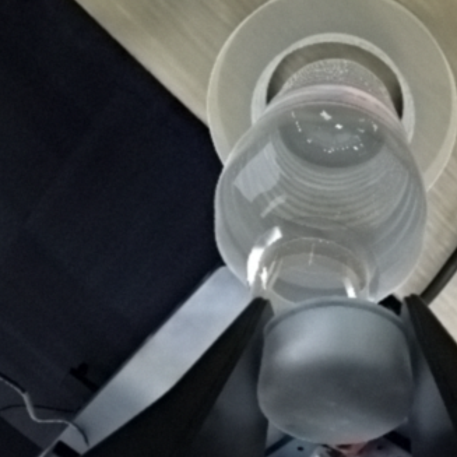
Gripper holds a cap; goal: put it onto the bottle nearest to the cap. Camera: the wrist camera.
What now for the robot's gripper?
Swing the cap's rear end 8° closer to the camera, pivoting on its leading end. Shift the cap 6.2 mm left. Then guide it straight on.
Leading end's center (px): (336, 353)
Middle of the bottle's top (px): (309, 307)
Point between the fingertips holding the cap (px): (331, 308)
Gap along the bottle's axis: 14.8 mm
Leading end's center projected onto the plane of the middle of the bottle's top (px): (338, 308)
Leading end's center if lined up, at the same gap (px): (303, 351)
